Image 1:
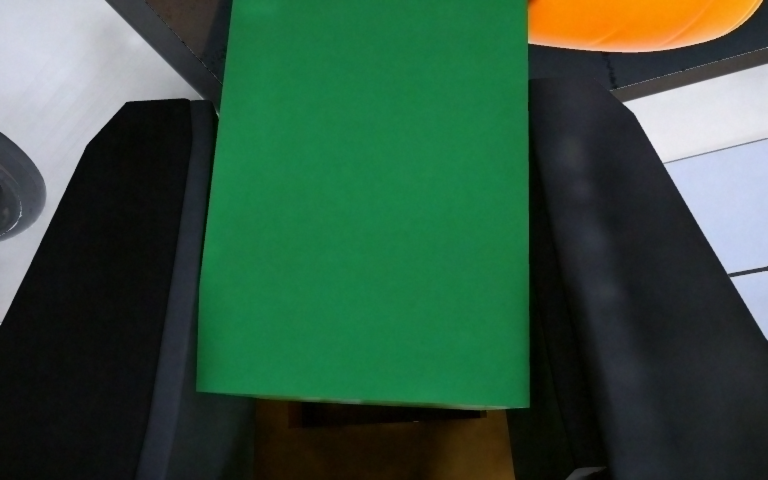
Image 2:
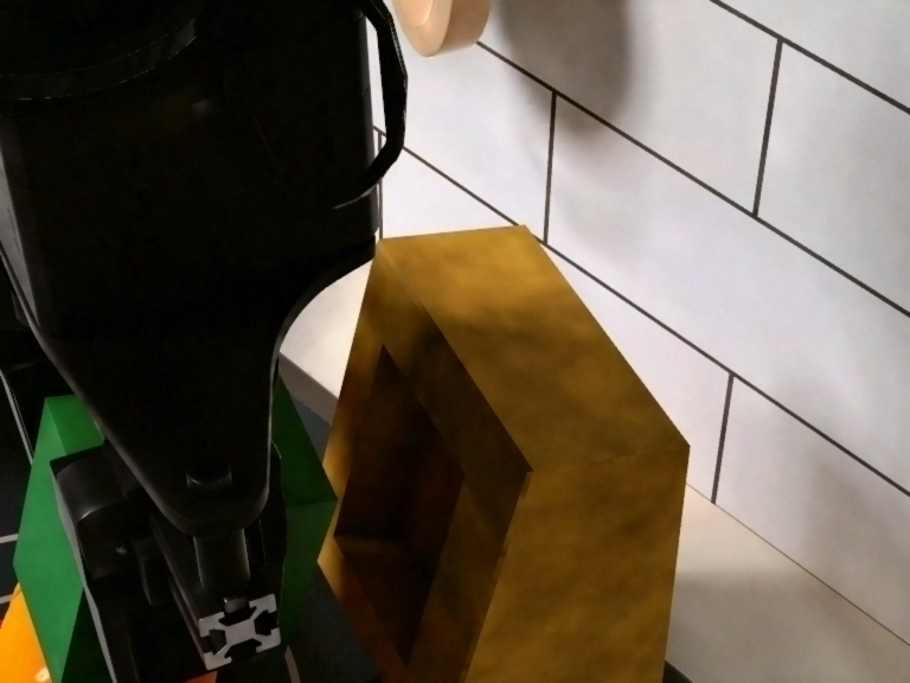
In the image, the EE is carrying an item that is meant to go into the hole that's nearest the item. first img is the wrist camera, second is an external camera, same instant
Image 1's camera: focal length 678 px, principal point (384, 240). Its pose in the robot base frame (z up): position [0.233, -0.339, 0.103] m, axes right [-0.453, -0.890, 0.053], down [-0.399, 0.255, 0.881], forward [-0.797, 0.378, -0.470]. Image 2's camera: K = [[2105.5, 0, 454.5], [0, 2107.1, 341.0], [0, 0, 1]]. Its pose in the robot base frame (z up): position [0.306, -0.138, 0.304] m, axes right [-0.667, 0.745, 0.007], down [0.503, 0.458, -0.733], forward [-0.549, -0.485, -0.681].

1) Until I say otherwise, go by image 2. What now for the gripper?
Roll the item 6° counterclockwise, as seen from its tail end. Then push it straight in.
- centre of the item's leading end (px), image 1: (385, 260)
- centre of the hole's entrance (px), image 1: (380, 287)
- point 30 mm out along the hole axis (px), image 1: (365, 239)
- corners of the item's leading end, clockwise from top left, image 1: (300, 127), (484, 132), (480, 410), (277, 400)
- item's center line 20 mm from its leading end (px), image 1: (378, 219)
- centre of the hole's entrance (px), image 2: (394, 507)
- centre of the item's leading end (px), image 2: (281, 517)
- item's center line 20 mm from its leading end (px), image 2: (158, 534)
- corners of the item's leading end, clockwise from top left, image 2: (278, 371), (338, 500), (283, 658), (230, 532)
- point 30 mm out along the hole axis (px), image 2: (217, 536)
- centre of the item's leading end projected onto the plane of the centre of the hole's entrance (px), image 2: (390, 499)
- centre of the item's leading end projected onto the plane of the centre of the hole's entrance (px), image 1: (391, 286)
